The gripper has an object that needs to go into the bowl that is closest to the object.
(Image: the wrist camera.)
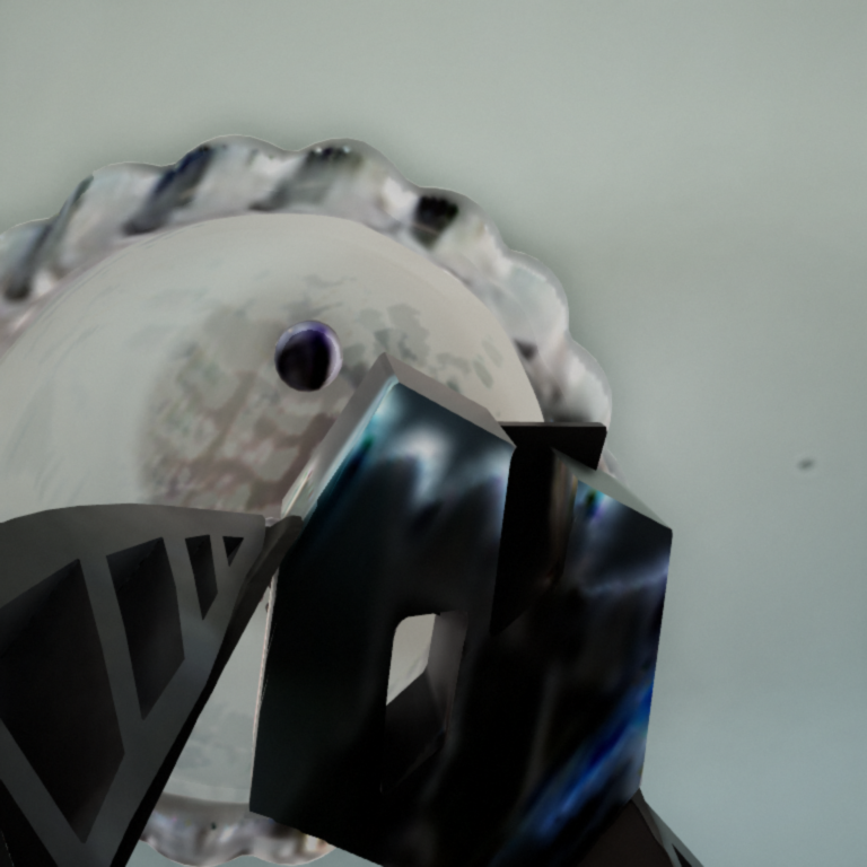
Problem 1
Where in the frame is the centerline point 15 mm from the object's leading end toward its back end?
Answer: (463, 659)
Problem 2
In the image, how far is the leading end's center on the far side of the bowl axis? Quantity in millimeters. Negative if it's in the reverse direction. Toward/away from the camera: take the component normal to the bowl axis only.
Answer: 11
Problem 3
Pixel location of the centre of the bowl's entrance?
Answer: (260, 534)
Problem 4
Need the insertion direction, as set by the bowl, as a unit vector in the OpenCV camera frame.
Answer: [-0.11, -0.22, 0.97]
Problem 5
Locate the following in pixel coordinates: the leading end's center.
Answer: (447, 606)
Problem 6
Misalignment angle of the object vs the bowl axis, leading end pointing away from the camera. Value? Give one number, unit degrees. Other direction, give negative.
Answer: 1
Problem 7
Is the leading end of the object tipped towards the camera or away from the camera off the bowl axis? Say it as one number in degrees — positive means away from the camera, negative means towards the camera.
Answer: 1
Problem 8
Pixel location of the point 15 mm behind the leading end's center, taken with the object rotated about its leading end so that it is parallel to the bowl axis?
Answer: (464, 661)
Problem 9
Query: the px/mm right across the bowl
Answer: 8.6
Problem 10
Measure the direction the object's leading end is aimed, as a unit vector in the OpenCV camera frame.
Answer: [-0.10, -0.21, 0.97]
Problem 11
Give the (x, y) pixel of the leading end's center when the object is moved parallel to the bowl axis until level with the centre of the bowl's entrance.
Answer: (443, 596)
